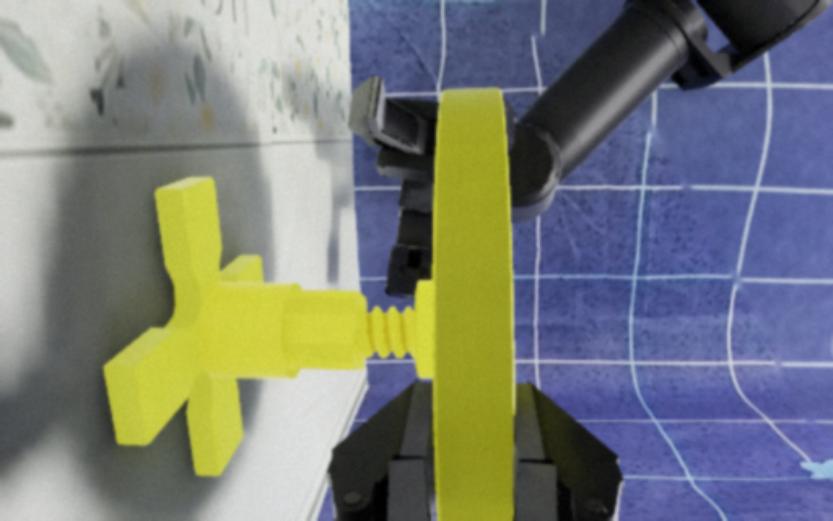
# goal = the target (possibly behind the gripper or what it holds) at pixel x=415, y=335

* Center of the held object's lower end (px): (418, 328)
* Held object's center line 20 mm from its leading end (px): (466, 328)
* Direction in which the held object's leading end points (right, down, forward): [-1.00, 0.01, 0.10]
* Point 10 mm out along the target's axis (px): (438, 335)
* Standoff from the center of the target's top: 1.7 mm
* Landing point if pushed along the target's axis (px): (414, 328)
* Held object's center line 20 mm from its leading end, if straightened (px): (466, 329)
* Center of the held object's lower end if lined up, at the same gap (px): (419, 335)
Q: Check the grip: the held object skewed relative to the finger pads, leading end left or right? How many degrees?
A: 90° left
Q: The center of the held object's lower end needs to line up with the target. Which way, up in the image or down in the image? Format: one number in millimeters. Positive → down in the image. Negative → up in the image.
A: +2.8
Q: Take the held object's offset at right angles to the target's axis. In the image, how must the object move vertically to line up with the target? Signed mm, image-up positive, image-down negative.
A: -2.8 mm
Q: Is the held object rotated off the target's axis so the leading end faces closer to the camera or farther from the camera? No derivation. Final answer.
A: Farther
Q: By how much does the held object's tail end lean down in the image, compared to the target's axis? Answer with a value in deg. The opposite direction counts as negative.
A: -1
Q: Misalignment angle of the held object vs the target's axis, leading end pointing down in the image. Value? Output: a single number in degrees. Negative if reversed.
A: +1
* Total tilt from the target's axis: 2°
